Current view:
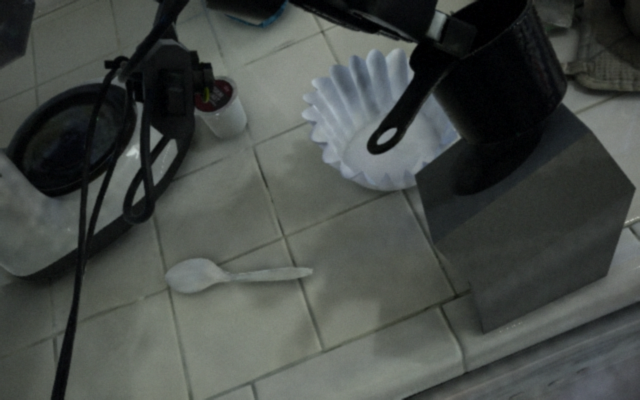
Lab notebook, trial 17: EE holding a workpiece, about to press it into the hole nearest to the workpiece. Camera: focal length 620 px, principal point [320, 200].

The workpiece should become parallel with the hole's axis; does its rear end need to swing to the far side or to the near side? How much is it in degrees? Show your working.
If it were straight, the workpiece would be seen about 66° from end-on
It's seen about 62° from end-on
Its rear end leans 66 - 62 = 4° to the near side, so its leading end points to the far side
Answer: 4° to the far side
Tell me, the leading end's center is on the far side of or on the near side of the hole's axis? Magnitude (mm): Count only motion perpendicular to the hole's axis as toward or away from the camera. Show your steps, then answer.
Leading end at [512, 109], hole at [493, 153]
Gap along the axis ≈ 17.5 mm
Pushed straight in, it lands at [528, 129]
Its miss has a component of 3.6 px to the near side
Scale that way ≈ 0.7 px/mm
Offset = 3.6 / 0.7 = 5.1 mm
Answer: 5.1 mm to the near side
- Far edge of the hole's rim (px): [479, 134]
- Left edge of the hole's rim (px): [447, 188]
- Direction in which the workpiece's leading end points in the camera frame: [0.56, 0.72, 0.42]
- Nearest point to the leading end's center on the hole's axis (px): [476, 134]
